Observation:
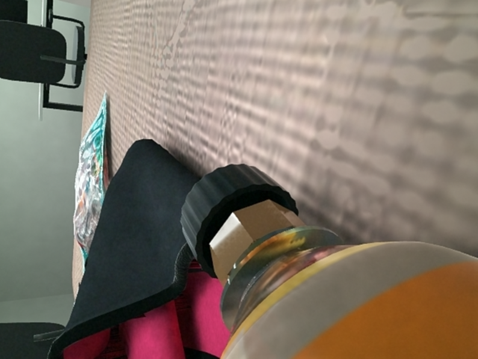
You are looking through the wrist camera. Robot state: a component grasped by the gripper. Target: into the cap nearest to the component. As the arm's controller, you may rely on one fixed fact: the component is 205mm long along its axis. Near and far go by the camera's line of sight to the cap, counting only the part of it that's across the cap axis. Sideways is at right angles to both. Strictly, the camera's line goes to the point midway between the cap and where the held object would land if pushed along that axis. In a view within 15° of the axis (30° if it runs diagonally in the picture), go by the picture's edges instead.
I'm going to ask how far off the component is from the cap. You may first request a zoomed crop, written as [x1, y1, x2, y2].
[120, 109, 370, 359]
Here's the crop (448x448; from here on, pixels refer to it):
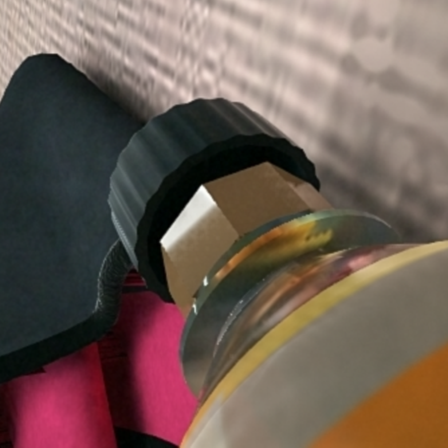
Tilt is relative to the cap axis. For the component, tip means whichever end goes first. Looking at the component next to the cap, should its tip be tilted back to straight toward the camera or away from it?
Its tip should be tilted back away from the camera.
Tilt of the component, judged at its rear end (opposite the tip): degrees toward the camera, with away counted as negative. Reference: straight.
-2°
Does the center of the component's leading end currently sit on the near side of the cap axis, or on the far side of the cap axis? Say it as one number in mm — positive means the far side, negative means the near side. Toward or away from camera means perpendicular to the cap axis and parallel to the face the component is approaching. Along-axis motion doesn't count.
0.2
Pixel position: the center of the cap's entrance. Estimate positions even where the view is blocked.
[233, 225]
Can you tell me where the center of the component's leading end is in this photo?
[240, 237]
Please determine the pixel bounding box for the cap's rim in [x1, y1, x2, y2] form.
[148, 146, 310, 299]
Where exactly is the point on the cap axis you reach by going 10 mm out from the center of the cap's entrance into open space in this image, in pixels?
[265, 265]
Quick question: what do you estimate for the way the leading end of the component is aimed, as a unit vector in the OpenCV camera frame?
[-0.41, -0.48, 0.78]
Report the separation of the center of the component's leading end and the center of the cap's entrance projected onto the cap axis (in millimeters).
2.7 mm
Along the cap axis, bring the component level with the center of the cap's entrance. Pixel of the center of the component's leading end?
[232, 227]
